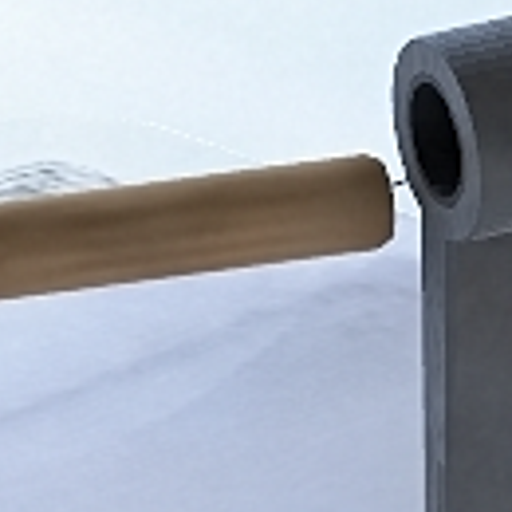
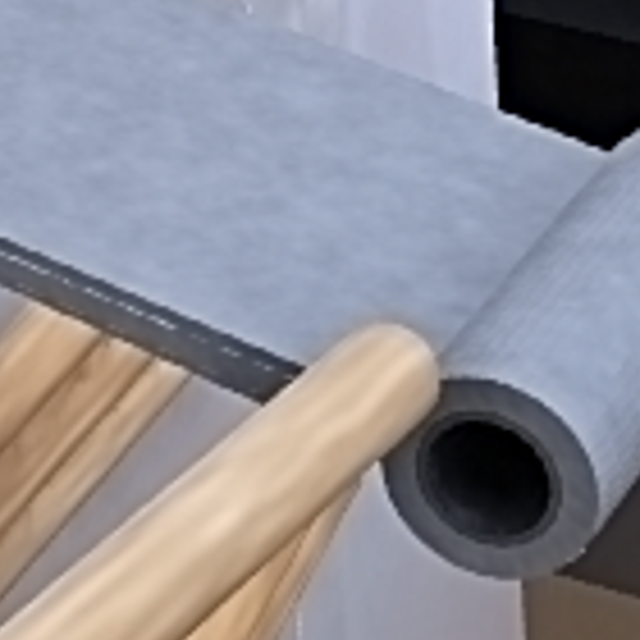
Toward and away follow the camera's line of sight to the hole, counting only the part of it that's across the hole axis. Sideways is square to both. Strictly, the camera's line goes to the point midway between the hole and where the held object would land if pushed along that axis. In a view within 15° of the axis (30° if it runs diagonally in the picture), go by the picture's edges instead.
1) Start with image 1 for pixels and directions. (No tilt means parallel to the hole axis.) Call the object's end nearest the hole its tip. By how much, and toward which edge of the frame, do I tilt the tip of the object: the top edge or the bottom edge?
5° toward the top edge
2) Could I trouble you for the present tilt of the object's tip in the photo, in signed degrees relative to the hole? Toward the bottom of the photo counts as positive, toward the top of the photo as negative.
+5°
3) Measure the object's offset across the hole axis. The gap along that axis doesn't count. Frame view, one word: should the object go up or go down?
up
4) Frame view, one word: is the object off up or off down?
down
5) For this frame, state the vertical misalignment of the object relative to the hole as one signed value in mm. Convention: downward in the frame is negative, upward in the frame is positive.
-3.4 mm
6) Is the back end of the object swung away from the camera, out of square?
Yes
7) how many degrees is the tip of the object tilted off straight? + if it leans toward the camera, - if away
+8°
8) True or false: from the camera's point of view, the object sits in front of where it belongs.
False
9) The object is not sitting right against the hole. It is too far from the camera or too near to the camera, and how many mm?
Too far from the camera, by 8.7 mm.
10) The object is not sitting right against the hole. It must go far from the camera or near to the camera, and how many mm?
Near to the camera, by 8.7 mm.
